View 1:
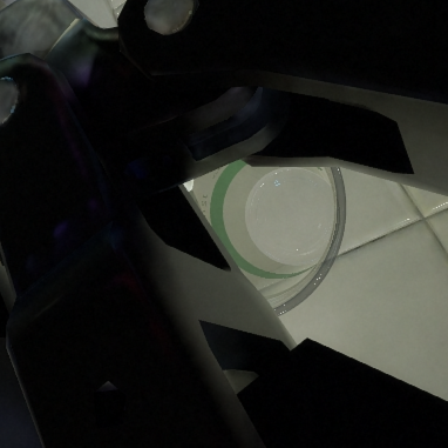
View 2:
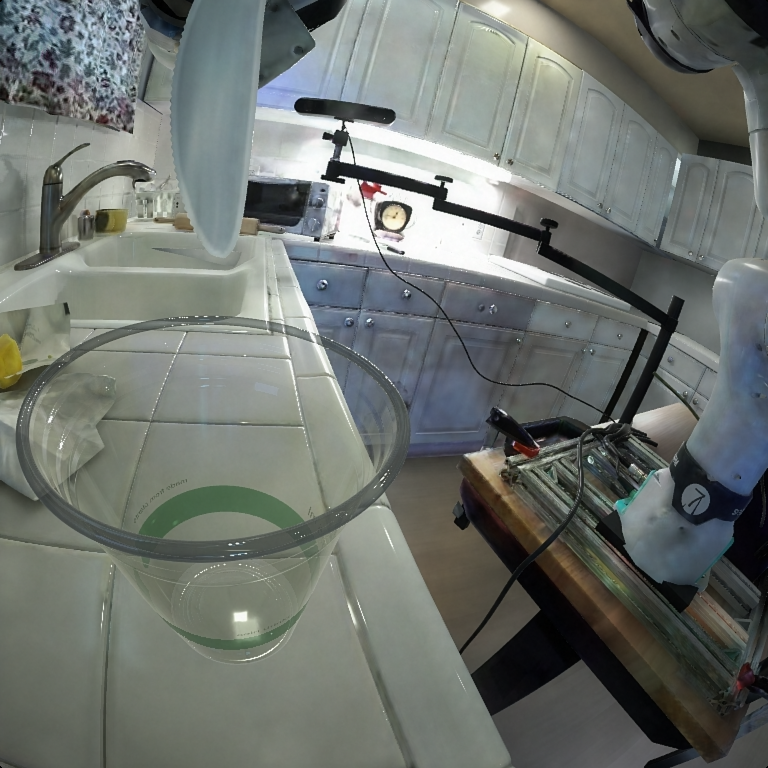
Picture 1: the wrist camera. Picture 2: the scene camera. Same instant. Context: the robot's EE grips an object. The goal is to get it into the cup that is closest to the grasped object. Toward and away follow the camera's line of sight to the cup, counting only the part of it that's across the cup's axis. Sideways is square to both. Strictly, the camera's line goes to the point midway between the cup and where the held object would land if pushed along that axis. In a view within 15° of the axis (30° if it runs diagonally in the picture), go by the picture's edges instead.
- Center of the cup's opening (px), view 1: (222, 201)
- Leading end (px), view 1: (187, 191)
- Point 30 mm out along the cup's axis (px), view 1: (191, 195)
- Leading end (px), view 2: (220, 257)
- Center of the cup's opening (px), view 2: (211, 381)
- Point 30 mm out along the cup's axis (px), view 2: (216, 251)
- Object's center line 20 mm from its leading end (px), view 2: (221, 157)
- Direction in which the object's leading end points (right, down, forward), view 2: [-0.12, 0.83, 0.54]
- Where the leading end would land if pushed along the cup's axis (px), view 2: (215, 386)
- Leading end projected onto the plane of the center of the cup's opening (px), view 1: (217, 197)
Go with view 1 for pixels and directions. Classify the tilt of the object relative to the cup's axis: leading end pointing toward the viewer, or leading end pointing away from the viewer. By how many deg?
3 degrees away
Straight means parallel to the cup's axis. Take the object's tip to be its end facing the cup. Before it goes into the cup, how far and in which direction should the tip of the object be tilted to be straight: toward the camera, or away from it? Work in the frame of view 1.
3° toward the camera
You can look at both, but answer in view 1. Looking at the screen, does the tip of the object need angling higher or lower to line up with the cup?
Higher
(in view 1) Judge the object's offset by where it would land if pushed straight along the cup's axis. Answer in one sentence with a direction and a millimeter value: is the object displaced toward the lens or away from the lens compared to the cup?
It is displaced 2.2 mm away from the lens.
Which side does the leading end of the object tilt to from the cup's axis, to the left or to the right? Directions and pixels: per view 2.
Right
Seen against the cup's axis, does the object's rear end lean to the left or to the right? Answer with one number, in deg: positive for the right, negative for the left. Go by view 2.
-7
